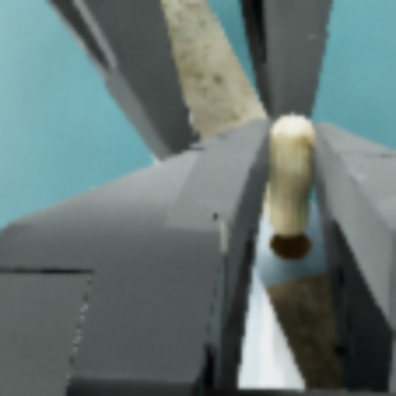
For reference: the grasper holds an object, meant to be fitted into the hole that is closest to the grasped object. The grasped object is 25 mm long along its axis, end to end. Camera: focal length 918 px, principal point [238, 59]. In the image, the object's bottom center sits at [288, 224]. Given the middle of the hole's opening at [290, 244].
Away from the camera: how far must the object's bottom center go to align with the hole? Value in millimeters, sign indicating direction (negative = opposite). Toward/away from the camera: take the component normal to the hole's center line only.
-5
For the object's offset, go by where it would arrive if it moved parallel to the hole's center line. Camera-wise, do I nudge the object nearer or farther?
nearer
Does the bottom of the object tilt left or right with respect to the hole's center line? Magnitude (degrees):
0.4° left
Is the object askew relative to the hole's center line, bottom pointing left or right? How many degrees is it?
0.4° left
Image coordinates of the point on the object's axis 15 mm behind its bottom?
[291, 167]
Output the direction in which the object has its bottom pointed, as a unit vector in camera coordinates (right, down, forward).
[-0.01, 0.81, 0.59]
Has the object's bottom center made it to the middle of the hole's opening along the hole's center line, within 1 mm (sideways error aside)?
Yes
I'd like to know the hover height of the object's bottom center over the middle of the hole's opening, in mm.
0
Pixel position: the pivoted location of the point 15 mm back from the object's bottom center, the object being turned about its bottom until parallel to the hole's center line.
[290, 166]
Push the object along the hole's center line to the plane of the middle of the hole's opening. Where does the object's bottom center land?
[288, 225]
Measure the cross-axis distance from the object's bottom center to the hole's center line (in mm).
5
